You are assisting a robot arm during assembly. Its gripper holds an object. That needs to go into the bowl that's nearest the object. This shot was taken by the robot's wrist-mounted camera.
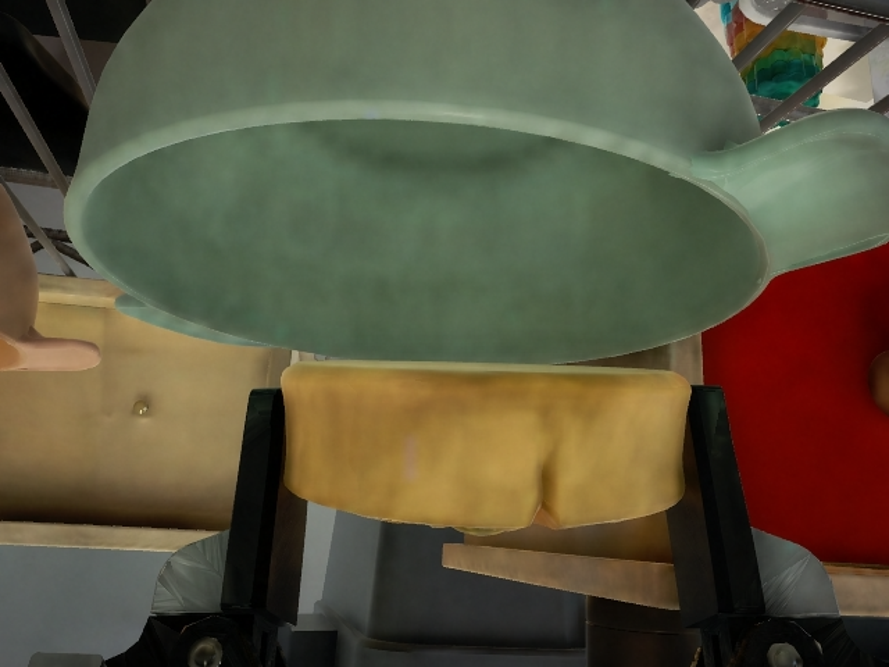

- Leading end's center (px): [483, 365]
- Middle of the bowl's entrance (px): [420, 290]
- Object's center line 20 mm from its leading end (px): [481, 472]
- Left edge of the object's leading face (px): [290, 360]
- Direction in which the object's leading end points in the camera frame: [0.03, -1.00, 0.02]
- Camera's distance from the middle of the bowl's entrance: 13.4 cm
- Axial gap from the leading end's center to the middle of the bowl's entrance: 12.2 mm

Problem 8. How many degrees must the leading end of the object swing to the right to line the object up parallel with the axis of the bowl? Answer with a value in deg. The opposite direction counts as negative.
+1

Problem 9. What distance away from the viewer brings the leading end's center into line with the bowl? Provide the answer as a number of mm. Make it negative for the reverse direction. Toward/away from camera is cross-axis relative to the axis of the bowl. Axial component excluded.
-5.8

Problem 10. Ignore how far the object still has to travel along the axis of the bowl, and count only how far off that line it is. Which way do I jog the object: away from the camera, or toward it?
toward

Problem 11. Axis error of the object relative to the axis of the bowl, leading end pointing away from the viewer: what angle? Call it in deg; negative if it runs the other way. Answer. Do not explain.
-14

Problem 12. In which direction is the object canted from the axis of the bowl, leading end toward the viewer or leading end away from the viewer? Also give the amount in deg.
14° toward
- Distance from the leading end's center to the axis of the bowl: 13.5 mm
